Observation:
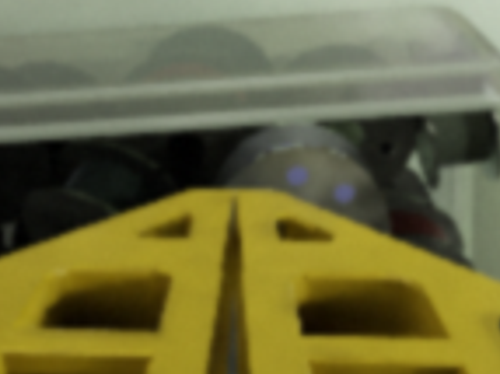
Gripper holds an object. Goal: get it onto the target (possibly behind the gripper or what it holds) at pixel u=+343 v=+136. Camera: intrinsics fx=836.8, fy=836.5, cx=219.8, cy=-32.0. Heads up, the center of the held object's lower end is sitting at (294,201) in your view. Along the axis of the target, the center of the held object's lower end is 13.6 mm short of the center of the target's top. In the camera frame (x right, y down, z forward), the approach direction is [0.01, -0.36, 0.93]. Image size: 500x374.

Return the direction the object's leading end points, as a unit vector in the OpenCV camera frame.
[0.00, -0.14, 0.99]

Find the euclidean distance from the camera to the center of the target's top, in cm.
12.3 cm

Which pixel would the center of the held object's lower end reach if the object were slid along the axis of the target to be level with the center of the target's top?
(287,142)

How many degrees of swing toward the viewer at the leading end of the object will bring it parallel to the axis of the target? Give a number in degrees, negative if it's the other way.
13

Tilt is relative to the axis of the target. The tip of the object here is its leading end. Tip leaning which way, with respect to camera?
Away from the camera.

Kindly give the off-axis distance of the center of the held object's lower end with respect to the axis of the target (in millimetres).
8.0
